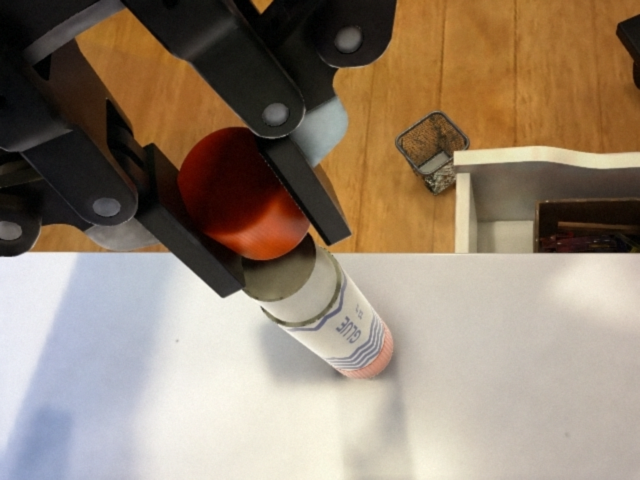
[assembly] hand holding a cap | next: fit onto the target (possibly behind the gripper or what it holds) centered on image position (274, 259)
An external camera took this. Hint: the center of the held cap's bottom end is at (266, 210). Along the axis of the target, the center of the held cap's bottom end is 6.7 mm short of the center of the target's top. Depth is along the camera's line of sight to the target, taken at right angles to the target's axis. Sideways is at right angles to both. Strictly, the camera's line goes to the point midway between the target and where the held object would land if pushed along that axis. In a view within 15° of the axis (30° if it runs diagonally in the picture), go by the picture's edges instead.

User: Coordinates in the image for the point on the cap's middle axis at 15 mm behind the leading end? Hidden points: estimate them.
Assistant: (243, 191)
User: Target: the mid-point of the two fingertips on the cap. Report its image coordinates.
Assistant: (278, 239)
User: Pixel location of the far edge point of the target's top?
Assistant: (249, 232)
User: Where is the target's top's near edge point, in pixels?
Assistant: (300, 289)
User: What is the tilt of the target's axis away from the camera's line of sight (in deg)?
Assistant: 30.9°
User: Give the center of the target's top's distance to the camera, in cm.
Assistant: 16.2 cm
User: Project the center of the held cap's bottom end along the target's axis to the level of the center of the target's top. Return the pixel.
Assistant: (275, 221)
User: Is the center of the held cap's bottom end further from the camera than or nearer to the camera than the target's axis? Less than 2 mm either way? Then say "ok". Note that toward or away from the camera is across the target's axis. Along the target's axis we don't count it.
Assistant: further
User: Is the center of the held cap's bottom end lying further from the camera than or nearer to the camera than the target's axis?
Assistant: further
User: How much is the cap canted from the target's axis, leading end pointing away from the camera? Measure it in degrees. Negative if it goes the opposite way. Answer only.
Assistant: 6.3
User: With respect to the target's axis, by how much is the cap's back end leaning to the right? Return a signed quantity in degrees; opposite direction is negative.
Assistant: -5.3
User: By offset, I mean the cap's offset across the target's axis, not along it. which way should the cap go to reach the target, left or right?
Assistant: left
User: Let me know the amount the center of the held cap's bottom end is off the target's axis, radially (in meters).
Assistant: 0.011 m
